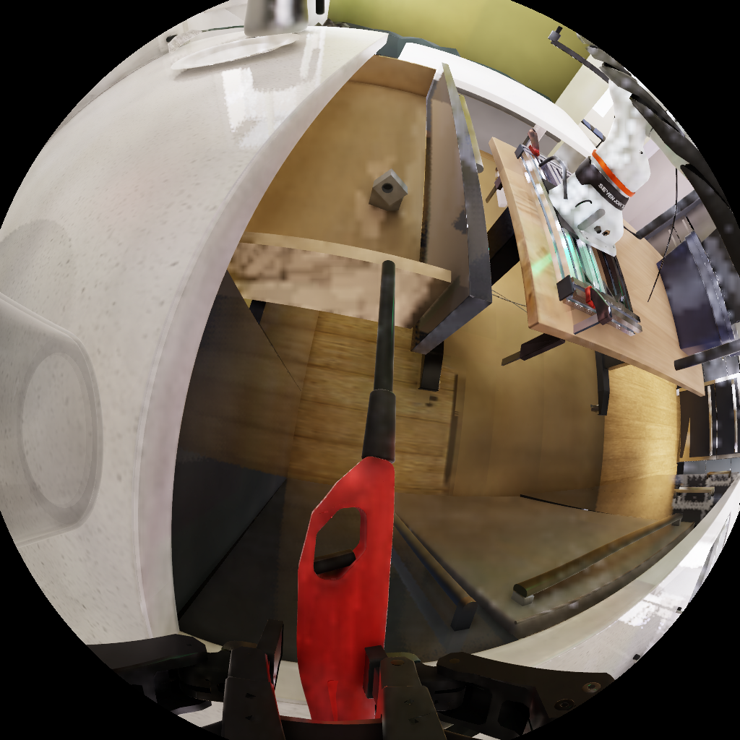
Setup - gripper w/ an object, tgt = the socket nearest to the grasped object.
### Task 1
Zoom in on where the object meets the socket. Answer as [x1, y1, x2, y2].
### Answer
[300, 160, 470, 330]
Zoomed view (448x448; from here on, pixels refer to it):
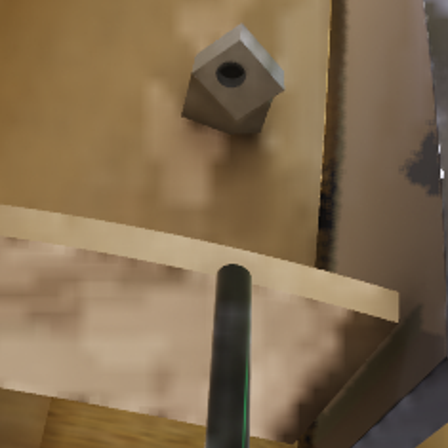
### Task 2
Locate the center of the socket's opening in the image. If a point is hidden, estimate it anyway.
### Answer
(230, 74)
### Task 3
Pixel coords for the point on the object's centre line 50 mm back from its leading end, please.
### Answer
(227, 407)
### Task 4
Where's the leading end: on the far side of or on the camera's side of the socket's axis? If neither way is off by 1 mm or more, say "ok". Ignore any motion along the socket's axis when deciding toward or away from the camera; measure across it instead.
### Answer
Camera's side
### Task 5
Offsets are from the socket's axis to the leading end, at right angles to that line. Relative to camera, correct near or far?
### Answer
Far
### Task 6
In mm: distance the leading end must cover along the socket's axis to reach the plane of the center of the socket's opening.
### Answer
Can't tell exactly at this size: about 162 to 199 mm. A closer look would settle it.
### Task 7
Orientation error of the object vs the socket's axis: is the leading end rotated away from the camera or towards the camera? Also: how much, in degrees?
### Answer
Towards, 1°
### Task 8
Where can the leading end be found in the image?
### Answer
(234, 277)
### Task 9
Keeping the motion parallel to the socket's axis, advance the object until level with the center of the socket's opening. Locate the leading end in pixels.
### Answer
(245, 72)
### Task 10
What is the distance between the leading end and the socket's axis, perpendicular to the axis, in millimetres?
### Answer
6.9 mm
